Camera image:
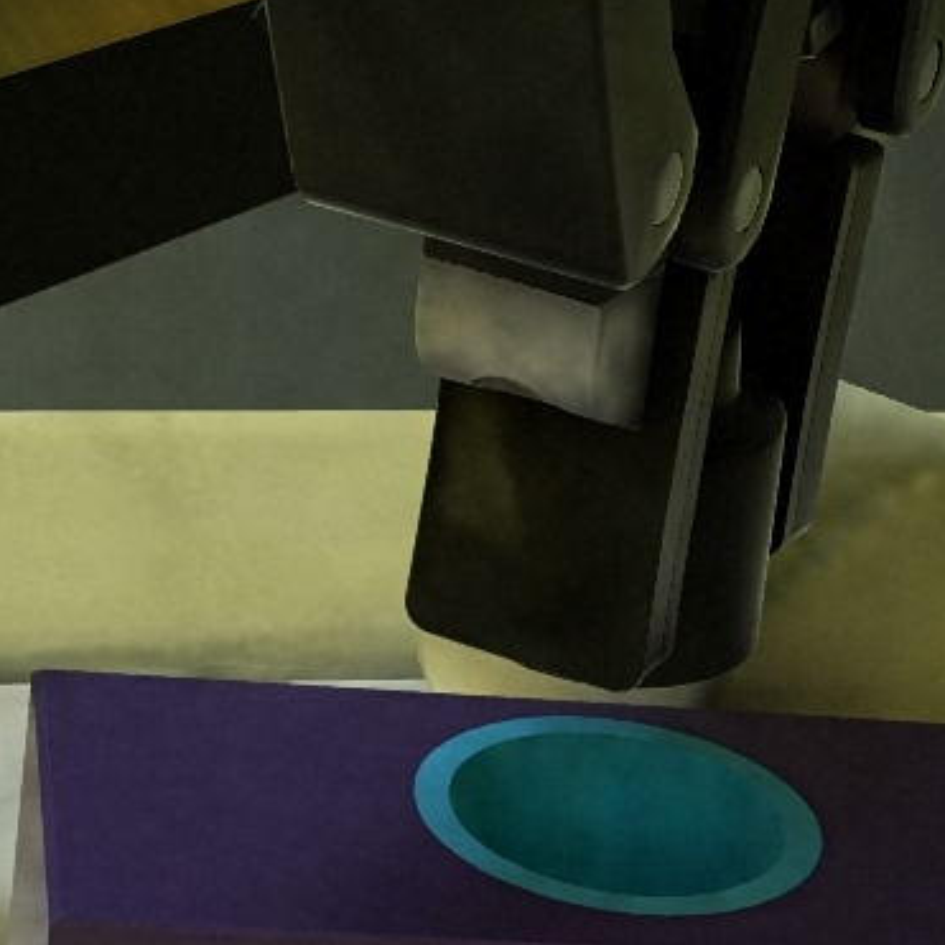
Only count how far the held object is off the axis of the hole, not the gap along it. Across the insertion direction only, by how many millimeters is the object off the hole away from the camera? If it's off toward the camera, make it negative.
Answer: +1.4 mm
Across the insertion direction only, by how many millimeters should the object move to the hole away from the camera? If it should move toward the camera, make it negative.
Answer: -1.4 mm
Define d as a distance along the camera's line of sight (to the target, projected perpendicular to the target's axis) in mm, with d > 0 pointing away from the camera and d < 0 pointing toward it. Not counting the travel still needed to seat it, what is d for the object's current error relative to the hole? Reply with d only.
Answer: 1.4
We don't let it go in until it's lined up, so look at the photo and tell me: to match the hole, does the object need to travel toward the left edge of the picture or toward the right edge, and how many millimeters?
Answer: Toward the right edge, 4.0 mm
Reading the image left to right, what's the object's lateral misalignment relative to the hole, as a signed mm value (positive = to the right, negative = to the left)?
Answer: -4.0 mm
